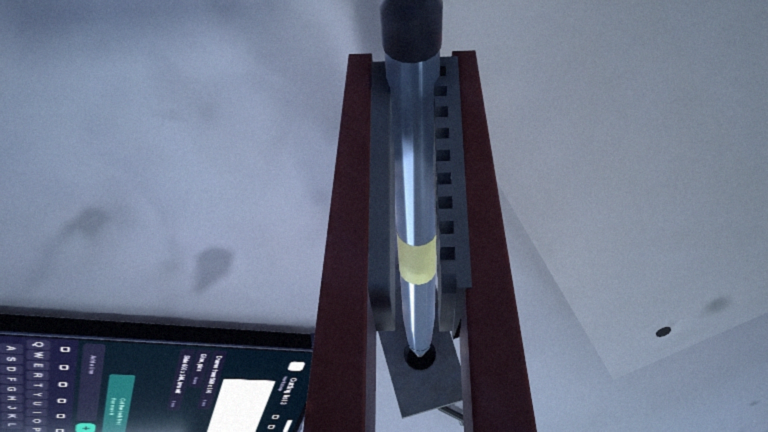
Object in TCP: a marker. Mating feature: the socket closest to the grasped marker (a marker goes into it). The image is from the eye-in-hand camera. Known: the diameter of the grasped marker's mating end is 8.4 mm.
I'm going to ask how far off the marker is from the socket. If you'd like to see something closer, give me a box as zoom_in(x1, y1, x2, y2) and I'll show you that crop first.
zoom_in(370, 300, 470, 400)
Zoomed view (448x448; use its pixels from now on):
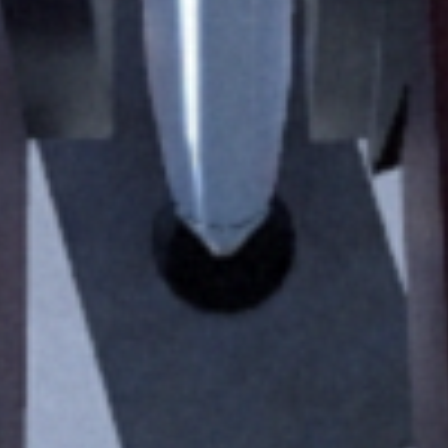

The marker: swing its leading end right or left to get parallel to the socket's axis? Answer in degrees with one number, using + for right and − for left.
0

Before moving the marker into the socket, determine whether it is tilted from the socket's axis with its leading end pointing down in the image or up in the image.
Down

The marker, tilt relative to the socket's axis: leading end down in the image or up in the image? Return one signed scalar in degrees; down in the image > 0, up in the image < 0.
+20
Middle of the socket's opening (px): x=223, y=240
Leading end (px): x=223, y=240
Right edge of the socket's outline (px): x=296, y=240
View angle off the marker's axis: 23°
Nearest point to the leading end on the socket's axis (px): x=222, y=238
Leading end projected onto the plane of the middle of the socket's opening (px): x=224, y=242
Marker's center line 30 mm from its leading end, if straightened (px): x=216, y=211
